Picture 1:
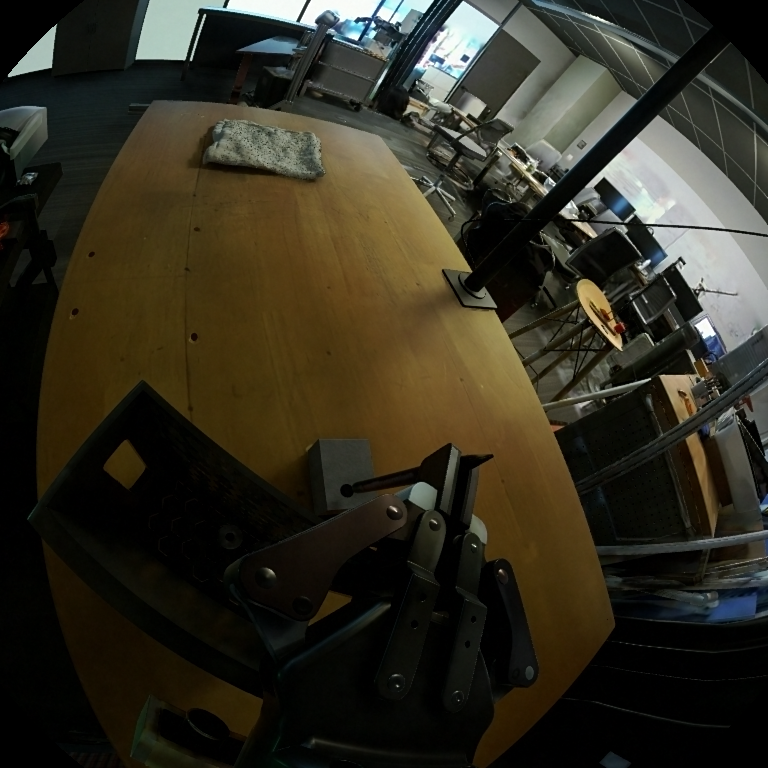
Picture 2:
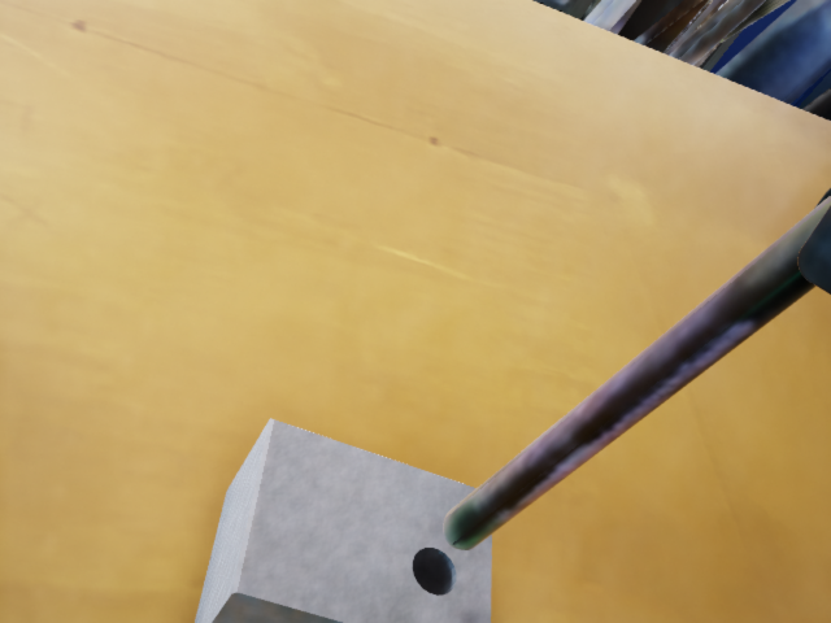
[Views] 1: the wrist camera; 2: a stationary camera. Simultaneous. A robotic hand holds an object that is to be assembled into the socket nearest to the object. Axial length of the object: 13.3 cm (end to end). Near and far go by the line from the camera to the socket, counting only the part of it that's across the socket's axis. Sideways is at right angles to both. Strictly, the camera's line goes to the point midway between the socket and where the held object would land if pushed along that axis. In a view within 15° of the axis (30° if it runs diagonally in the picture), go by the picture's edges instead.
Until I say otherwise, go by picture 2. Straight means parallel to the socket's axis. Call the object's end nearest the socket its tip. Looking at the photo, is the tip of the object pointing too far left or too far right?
It's pointing too far left.
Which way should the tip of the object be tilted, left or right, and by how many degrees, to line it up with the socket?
Right, 6 degrees
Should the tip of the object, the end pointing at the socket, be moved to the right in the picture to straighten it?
Yes
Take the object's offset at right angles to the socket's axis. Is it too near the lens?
No
